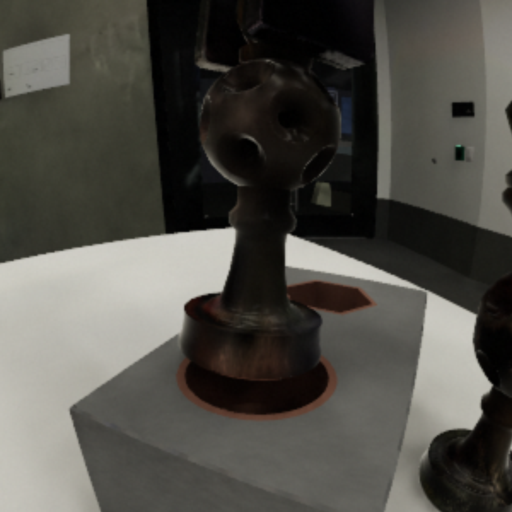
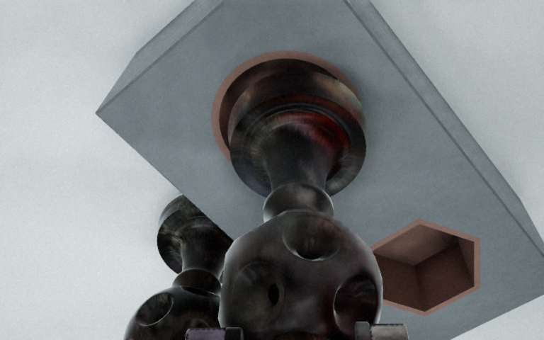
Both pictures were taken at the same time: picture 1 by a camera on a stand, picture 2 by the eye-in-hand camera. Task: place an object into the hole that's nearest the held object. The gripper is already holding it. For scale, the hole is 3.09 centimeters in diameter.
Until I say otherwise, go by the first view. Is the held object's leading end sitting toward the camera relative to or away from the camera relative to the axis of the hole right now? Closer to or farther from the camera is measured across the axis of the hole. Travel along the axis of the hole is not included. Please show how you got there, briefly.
The first view: leading end at [249, 349], hole at [256, 371]
The second view: leading end at [296, 128], hole at [286, 122]
Let g be the gap along the axis, d the offset away from the first view's camera, and s the offset to the right in the first view
s ≈ -1.7 mm
In the first view it looks 4.6 mm out along the axis: 0.86 g + 0.51 d + 0.01 s = 4.6
In the second view it looks 2.4 mm across the axis (right is positive): 0.92 d - 0.38 s = 2.4
Solving: g = 4.2 mm, d = 1.9 mm
Final answer: away

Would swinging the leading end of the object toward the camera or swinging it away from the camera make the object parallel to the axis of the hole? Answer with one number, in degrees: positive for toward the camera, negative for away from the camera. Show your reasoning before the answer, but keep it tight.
If it were straight, the object would be seen about 63° from end-on
It's seen about 67° from end-on
Its rear end leans 67 - 63 = 4° away from the camera, so its leading end points toward the camera
Final answer: -4

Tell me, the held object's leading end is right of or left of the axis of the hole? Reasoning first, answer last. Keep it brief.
Leading end at [249, 349], hole at [256, 371]
Gap along the axis ≈ 4.2 mm
Pushed straight in, it lands at [249, 366]
Its miss has a component of 7.7 px left
Scale that way ≈ 4.61 px/mm
Offset = 7.7 / 4.61 = 1.7 mm
Final answer: left
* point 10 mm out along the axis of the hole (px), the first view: [257, 328]
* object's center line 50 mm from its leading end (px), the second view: [302, 311]
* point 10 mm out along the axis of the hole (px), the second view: [285, 144]
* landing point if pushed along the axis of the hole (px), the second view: [297, 120]
